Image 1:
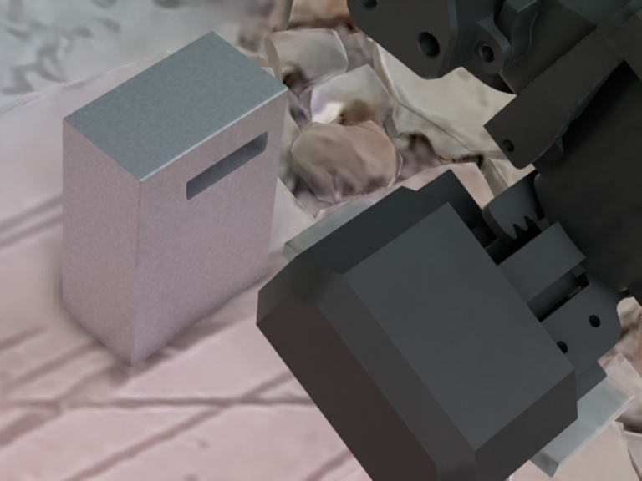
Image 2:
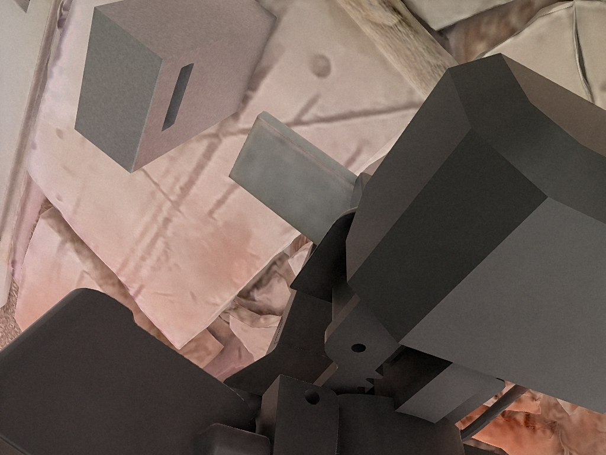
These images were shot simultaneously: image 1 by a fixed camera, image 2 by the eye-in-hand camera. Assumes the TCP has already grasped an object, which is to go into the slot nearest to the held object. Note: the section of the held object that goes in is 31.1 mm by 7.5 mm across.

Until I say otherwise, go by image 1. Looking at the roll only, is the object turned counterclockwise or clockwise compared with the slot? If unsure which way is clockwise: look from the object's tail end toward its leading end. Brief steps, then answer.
Across its leading end, its midline runs from (282, 250) to (357, 200)
Matched to the slot, that would run from (281, 253) to (357, 198)
So it's rolled about 3° clockwise
Answer: Clockwise
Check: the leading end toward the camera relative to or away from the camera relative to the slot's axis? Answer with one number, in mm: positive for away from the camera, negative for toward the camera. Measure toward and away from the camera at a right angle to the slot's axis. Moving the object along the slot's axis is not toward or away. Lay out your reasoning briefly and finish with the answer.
Image 1: leading end at (320, 225), slot at (227, 165)
Image 2: leading end at (245, 143), slot at (177, 98)
Let g be the gap along the axis, d the offset away from image 1's camera, and s the offset downward in image 1
s ≈ -2.9 mm
In image 1 it looks 30.2 mm out along the axis: 0.88 g + 0.47 d = 30.2
In image 2 it looks -2.3 mm across the axis (down is positive): -0.97 d + 0.26 s = -2.3
Solving: g = 33.5 mm, d = 1.6 mm
Answer: +1.6
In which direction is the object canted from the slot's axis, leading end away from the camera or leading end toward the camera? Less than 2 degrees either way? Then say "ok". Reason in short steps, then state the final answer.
If it were straight, the object would be seen about 65° from end-on
It's seen about 66° from end-on
Its tail end leans 66 - 65 = 1° away from the camera, so its leading end points toward the camera
Answer: ok
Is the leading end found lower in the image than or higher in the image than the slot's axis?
Higher
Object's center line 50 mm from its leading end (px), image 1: (457, 331)
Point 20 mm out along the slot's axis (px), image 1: (277, 204)
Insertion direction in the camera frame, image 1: [-0.71, -0.56, 0.42]
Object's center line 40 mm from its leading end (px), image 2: (329, 205)
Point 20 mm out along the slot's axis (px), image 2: (216, 128)
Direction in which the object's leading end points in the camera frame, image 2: [-0.80, -0.60, 0.08]
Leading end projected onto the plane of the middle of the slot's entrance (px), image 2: (178, 92)
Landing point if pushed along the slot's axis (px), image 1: (235, 159)
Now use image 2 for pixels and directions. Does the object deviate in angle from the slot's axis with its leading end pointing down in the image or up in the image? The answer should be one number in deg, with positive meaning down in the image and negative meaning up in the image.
+1
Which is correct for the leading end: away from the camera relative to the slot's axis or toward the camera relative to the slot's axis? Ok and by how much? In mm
Toward, 2.4 mm
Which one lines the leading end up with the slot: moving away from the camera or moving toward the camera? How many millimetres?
Away, 2.4 mm
